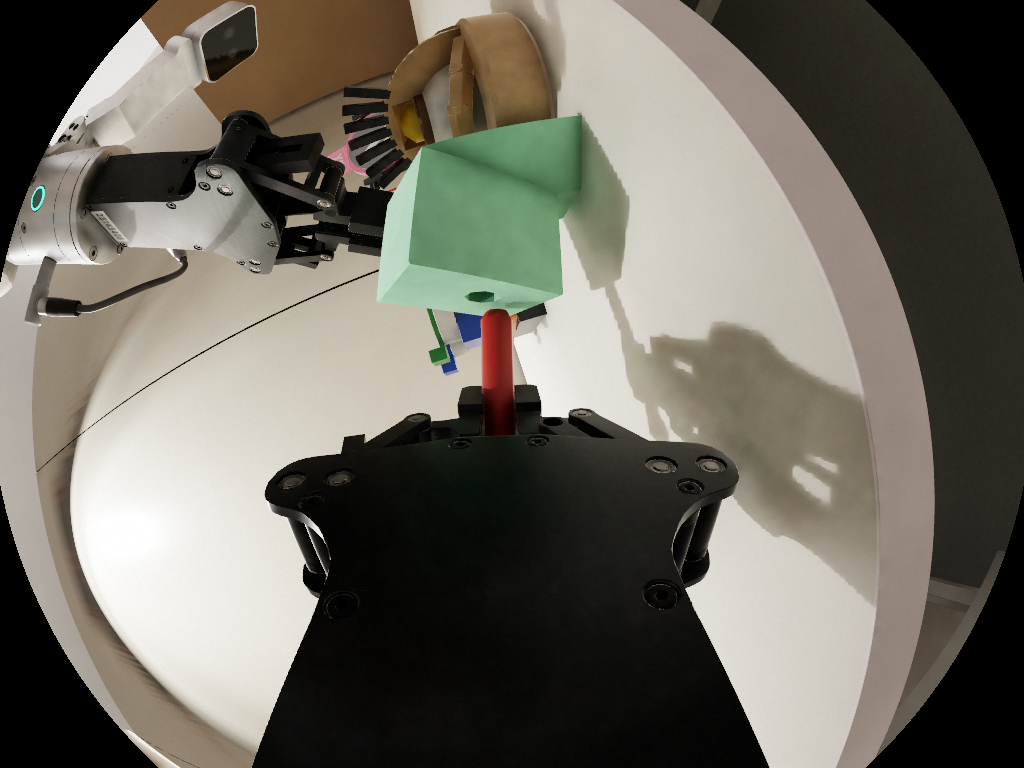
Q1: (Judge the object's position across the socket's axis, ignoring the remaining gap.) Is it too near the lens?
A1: No
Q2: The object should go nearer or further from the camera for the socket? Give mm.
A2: Nearer, 9.0 mm.
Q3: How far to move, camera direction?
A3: 9.0 mm toward the camera.
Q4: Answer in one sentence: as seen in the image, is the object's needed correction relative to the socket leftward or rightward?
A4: Its needed correction is leftward.
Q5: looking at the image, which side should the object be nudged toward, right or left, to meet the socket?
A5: left
